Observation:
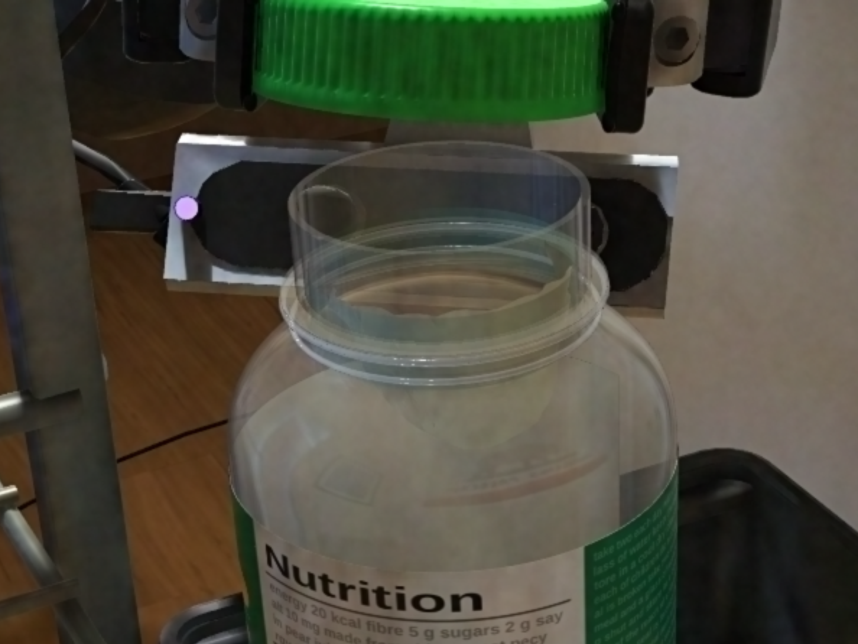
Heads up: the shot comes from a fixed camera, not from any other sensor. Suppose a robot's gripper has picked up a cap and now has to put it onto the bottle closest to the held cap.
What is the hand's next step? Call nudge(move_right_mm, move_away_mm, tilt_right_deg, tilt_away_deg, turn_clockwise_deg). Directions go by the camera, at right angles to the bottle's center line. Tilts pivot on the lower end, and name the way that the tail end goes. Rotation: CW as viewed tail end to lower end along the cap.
nudge(0.8, -9.4, -6, -11, 0)

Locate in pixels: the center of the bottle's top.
[438, 192]

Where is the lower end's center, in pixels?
[428, 93]

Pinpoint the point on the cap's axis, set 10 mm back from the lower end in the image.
[431, 32]

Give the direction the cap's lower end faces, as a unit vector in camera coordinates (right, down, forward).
[-0.05, 0.96, 0.28]

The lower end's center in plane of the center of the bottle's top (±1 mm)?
No

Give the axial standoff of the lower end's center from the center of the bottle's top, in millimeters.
13.9

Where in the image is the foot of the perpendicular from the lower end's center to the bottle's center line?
[434, 112]

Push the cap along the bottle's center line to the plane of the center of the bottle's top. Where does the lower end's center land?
[432, 171]

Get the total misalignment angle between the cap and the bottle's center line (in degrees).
12.3
